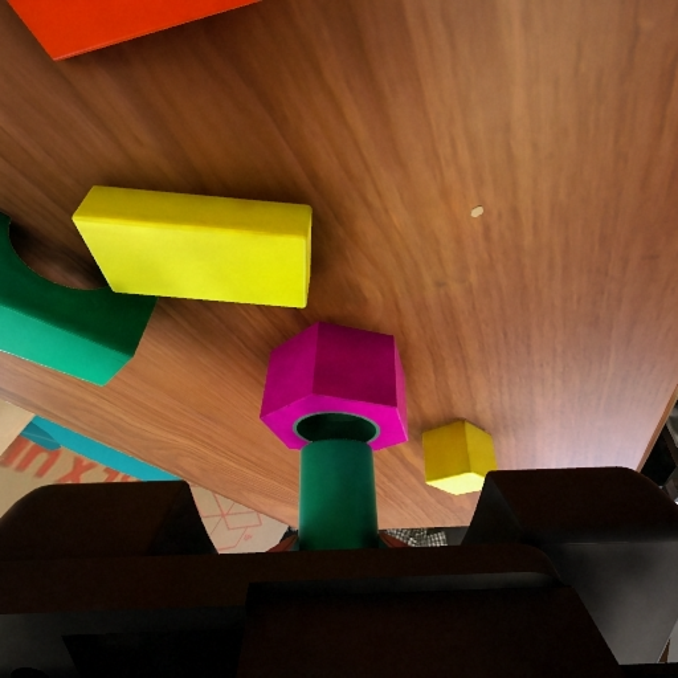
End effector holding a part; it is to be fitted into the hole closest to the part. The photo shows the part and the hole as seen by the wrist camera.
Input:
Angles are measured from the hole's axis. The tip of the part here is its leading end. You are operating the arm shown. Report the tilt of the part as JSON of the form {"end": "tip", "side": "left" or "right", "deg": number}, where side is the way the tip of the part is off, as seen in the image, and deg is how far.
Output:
{"end": "tip", "side": "left", "deg": 4}
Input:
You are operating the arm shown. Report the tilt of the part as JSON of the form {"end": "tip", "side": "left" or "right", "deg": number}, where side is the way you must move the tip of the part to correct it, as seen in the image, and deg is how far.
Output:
{"end": "tip", "side": "right", "deg": 4}
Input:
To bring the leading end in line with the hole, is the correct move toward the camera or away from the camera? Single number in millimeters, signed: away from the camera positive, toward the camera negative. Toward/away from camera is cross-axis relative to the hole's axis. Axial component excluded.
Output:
-9
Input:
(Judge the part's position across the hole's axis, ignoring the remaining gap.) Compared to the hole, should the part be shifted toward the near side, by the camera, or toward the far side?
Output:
Toward the near side, 9 mm.
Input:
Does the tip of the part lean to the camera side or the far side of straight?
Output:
It leans to the camera side, by 4°.
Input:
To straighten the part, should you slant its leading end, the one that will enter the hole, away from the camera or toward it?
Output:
away
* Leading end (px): (336, 449)
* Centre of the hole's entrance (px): (336, 430)
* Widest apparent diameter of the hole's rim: 80 px
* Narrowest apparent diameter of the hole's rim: 32 px
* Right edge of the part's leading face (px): (372, 448)
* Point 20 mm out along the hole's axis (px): (333, 481)
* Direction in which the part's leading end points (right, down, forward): [-0.02, -0.85, 0.52]
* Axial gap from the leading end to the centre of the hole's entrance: 4 mm
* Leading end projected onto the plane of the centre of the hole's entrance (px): (337, 439)
